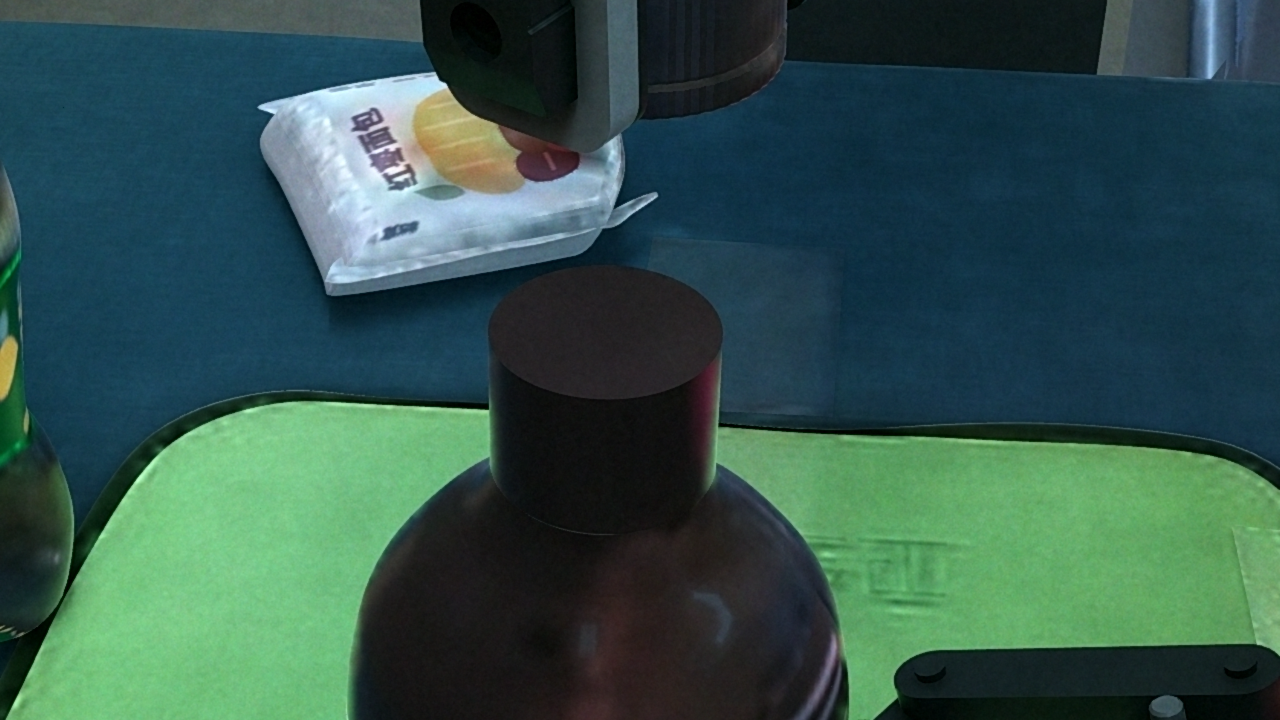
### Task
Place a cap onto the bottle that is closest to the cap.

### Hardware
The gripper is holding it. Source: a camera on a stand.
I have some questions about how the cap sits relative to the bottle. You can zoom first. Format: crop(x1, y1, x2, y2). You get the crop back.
crop(380, 0, 990, 610)
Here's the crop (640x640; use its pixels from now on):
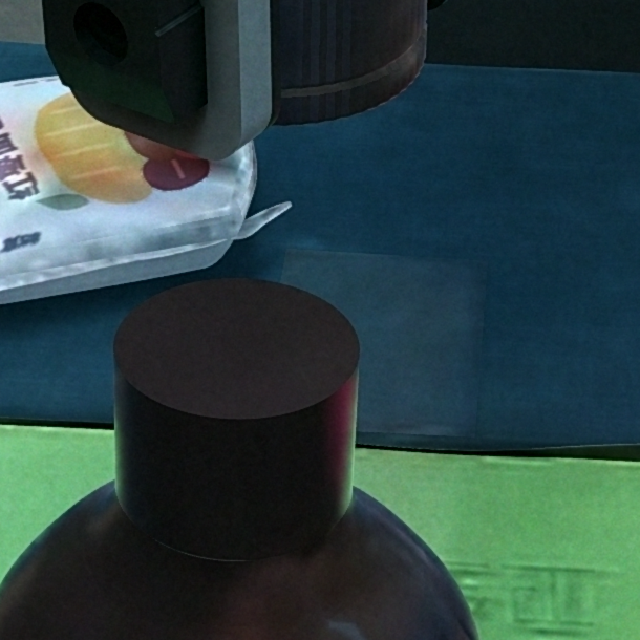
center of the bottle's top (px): (236, 345)
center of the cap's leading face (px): (271, 53)
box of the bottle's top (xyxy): [112, 277, 359, 417]
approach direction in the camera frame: [-0.01, 0.82, 0.58]
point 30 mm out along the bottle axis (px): (237, 111)
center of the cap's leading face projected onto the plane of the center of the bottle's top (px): (267, 319)

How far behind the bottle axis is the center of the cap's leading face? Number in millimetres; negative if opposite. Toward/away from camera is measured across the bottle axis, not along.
5.2

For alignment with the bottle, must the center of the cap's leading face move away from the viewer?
no

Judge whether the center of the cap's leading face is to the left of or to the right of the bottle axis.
right

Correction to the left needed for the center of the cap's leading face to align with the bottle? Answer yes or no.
yes

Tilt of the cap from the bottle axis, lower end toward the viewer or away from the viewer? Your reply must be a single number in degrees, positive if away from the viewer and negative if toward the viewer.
1
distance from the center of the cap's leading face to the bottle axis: 6.3 mm
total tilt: 1 degree
